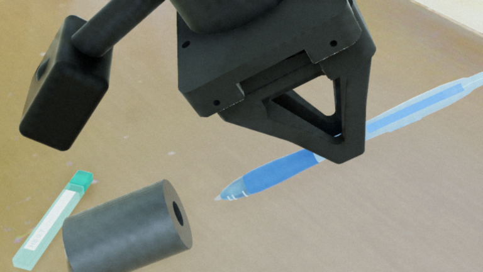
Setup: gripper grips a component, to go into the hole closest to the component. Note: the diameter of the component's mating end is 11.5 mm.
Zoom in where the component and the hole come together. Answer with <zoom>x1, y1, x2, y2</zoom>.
<zoom>130, 132, 270, 272</zoom>
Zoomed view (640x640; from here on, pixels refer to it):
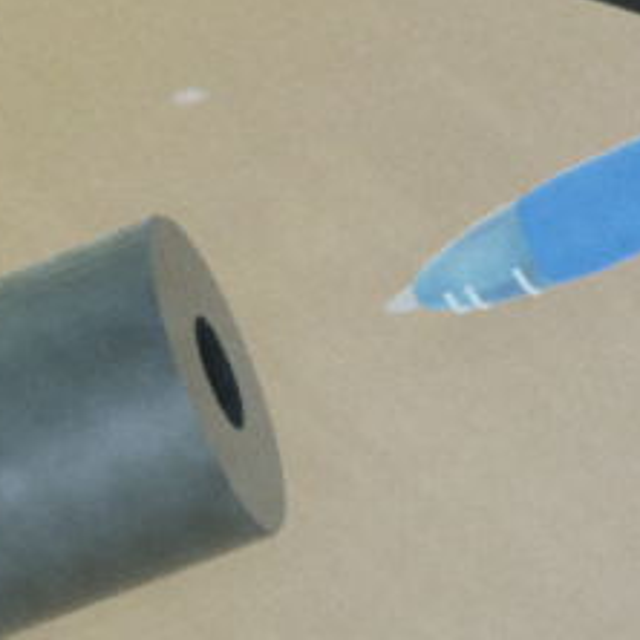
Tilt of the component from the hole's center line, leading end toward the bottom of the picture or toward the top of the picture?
Down
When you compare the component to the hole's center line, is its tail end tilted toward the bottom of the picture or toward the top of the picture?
Up
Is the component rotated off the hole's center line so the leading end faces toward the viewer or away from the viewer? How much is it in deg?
Away, 10 degrees
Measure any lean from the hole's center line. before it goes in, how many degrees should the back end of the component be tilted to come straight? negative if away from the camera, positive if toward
-10°
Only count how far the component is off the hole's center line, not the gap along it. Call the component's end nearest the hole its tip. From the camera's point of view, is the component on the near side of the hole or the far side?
The far side.
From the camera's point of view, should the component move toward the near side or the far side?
Toward the near side.
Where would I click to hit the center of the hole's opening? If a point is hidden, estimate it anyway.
[219, 372]
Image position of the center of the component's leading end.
[387, 309]
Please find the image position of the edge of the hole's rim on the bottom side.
[241, 430]
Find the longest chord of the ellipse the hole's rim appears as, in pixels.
122 px
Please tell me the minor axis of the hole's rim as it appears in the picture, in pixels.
26 px
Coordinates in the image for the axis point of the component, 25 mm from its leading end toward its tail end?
[588, 218]
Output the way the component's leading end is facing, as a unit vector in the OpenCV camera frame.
[-0.87, 0.42, 0.25]
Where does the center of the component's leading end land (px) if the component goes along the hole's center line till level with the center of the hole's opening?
[231, 369]
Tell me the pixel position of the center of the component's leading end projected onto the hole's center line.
[378, 310]
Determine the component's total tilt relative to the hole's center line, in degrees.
10 degrees
